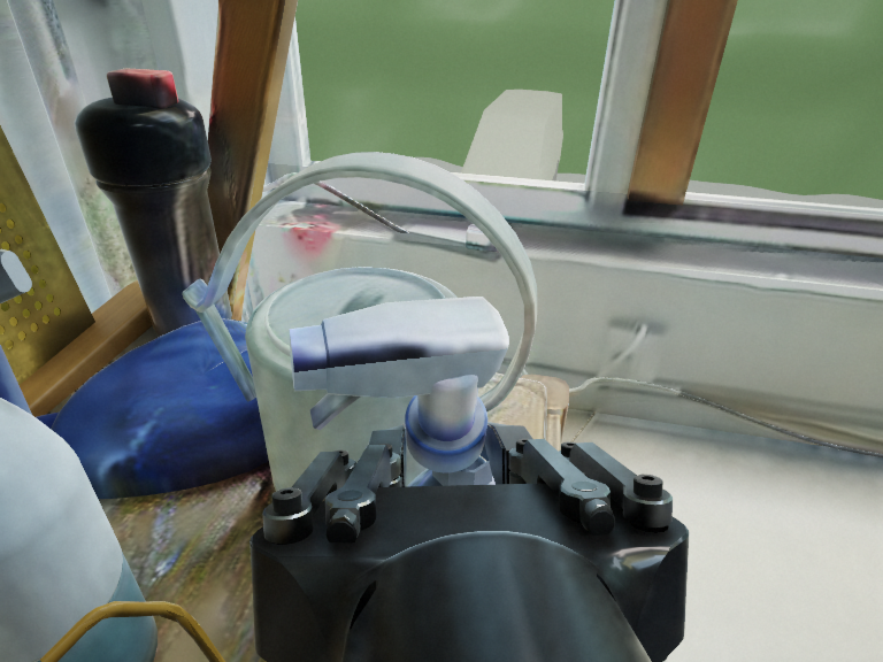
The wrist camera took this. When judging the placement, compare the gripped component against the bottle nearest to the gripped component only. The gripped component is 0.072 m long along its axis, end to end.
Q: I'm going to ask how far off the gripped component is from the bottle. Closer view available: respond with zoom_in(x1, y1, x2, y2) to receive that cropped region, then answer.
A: zoom_in(310, 210, 670, 570)
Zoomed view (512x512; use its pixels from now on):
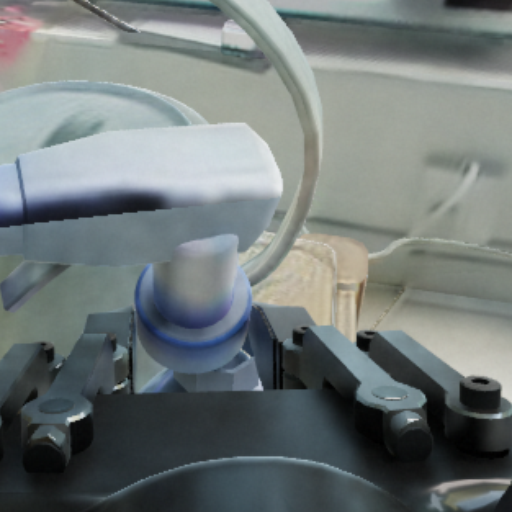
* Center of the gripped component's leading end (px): (192, 321)
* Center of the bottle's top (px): (218, 339)
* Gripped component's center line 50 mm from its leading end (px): (197, 219)
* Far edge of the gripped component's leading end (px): (195, 273)
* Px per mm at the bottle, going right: 3.4
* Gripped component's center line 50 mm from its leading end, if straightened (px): (196, 176)
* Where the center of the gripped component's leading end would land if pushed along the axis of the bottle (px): (191, 338)
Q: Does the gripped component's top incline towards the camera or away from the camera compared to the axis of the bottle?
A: Towards
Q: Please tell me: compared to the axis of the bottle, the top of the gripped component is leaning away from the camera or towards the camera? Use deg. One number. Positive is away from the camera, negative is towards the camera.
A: -17
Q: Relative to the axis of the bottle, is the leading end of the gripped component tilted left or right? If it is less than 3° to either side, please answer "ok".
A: ok
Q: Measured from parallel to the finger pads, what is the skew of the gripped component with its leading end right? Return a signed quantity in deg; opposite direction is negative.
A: 0
